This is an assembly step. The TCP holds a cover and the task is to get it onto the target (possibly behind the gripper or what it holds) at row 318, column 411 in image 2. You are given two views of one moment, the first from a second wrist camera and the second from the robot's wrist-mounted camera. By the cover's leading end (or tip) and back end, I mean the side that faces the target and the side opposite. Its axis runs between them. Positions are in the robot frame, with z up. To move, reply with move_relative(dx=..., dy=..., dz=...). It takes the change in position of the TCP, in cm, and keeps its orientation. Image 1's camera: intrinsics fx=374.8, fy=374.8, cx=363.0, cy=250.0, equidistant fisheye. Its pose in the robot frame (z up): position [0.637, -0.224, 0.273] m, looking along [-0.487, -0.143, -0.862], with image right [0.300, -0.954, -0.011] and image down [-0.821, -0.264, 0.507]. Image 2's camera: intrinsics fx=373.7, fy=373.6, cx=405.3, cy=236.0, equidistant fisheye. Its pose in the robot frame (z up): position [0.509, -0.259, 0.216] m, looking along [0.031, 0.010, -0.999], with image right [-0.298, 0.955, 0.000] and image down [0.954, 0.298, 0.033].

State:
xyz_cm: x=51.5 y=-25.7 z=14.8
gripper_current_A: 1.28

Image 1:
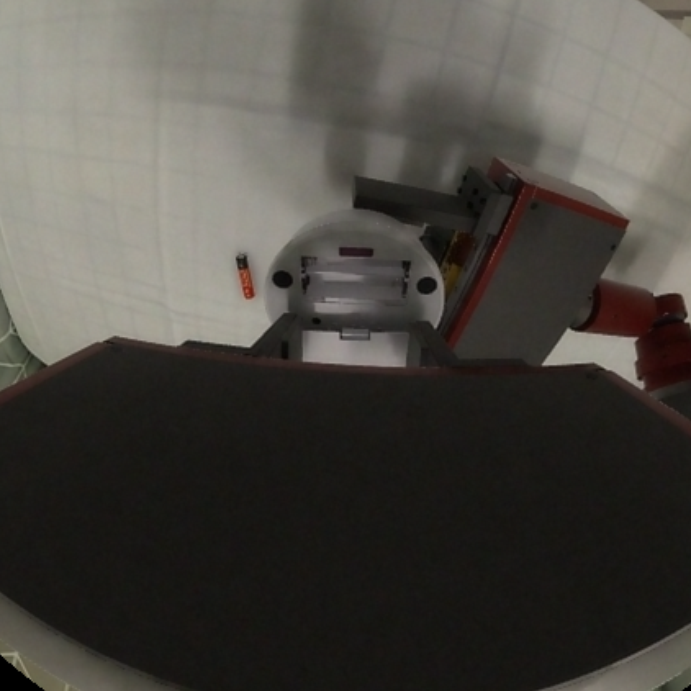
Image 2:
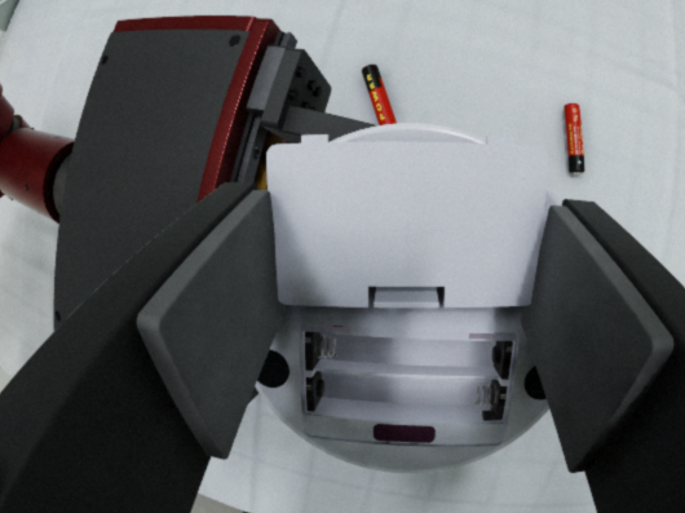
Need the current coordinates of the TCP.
x=51.5 y=-25.7 z=14.8
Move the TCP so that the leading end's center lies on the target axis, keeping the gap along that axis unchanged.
move_relative(dx=0.9, dy=0.4, dz=0.0)
